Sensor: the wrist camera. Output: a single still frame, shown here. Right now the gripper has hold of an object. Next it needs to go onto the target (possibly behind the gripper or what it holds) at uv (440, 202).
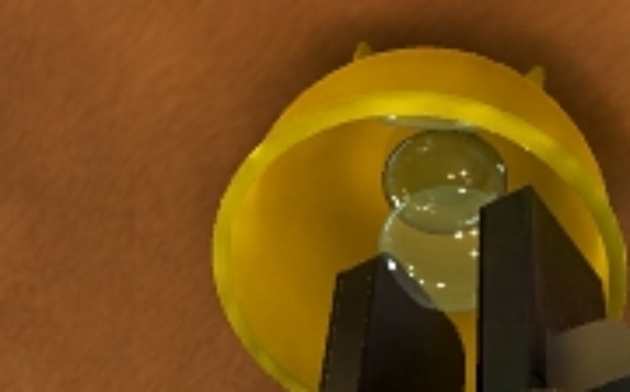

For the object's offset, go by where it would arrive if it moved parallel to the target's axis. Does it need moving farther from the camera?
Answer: Yes.
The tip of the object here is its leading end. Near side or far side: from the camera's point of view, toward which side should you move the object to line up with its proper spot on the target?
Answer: Far side
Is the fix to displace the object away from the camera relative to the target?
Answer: Yes
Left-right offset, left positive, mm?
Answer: -2.7 mm
